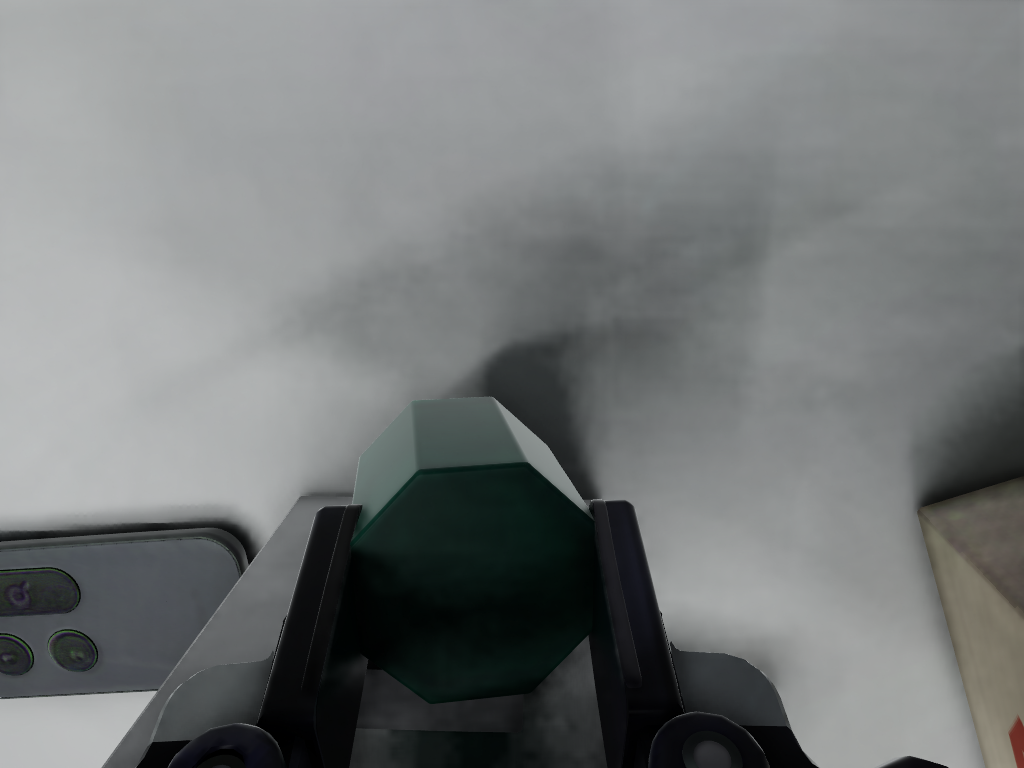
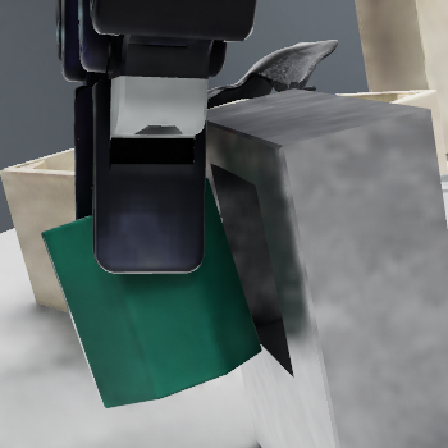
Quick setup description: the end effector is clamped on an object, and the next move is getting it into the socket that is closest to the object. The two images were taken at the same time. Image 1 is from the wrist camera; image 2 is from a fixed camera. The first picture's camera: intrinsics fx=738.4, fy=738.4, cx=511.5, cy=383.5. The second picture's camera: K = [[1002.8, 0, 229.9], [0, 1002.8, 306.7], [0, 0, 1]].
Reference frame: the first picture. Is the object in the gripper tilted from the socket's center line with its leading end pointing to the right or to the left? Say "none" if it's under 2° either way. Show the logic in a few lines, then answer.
Leading end at (469,627)
30 mm back along its center line: (463,468)
If it were straight, that would be at (464,471)
The difference has a component of 0.7 px to the left
At about 6.03 px/mm, that's 0.7 / 6.03 = 0.1 mm
Its rear end leans asin(0.1 / 30) = 0° that way
Answer: none

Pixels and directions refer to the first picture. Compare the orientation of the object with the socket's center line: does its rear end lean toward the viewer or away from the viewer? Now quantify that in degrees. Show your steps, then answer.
If it were straight, the object would be seen about 54° from end-on
It's seen about 58° from end-on
Its rear end leans 58 - 54 = 4° away from the viewer, so its leading end points toward the viewer
Answer: Away, 4°

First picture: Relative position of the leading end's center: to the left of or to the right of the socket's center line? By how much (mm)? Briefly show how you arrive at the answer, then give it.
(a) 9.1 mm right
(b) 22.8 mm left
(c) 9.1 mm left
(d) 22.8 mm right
Leading end at (469,627), socket at (418,642)
Gap along the axis ≈ 2.6 mm
Pushed straight in, it lands at (470,640)
Its miss has a component of 51.4 px to the right
Scale that way ≈ 5.66 px/mm
Offset = 51.4 / 5.66 = 9.1 mm
Answer: a

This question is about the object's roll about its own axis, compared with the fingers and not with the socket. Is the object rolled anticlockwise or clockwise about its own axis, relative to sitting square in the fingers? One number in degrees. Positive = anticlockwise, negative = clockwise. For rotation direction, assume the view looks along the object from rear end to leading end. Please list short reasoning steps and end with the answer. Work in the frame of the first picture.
Across its leading end, its midline runs from (418,632) to (520,622)
Square in the fingers, that would run from (418,629) to (520,625)
So it's rolled about 6° anticlockwise
Answer: +6

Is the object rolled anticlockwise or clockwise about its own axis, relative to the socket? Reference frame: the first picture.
Anticlockwise

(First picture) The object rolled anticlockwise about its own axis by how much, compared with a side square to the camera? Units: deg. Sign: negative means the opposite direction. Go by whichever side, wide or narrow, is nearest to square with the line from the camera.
+3
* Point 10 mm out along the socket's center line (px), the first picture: (416,593)
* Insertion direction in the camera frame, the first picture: [0.01, 0.95, 0.30]
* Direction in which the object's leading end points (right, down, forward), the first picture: [0.02, 0.97, 0.25]
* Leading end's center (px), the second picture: (229,264)
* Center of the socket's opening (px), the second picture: (249,264)
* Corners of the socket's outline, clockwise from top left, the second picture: (209,162), (255,184), (294,378), (245,328)
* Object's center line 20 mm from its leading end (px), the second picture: (145,292)
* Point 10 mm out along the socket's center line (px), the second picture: (206,276)
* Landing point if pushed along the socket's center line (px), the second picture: (240,261)

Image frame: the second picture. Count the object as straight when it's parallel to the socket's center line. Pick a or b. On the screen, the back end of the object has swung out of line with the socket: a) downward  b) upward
a

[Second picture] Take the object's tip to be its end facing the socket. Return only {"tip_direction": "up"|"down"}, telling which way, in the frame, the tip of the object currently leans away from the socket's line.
{"tip_direction": "up"}
